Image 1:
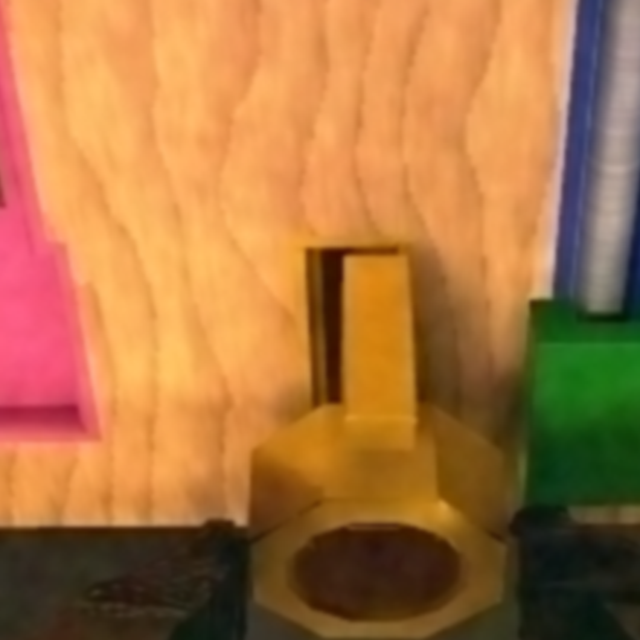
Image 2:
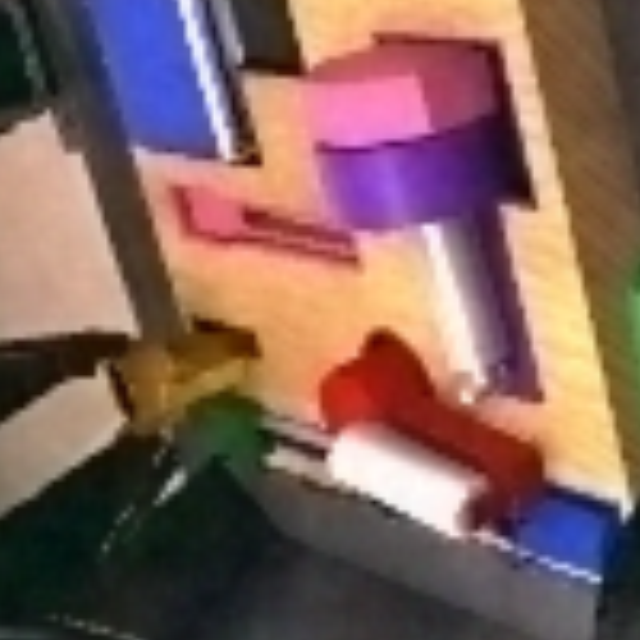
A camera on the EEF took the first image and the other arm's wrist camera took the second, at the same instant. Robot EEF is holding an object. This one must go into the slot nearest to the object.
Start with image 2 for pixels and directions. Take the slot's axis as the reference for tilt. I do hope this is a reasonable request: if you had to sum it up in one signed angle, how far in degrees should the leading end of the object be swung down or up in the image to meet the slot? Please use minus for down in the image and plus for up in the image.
+2°
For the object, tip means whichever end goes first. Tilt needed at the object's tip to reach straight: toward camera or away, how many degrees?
Away, 8°
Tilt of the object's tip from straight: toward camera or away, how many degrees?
Toward, 8°
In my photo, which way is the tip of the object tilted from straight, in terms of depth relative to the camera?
Toward the camera
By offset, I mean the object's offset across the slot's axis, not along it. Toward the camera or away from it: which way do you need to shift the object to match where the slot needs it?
Away
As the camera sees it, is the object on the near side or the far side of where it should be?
the near side
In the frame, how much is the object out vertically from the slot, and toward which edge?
4 mm, toward the bottom edge
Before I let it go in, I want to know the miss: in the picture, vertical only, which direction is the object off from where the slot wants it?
Down
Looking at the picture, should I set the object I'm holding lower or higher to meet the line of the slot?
higher
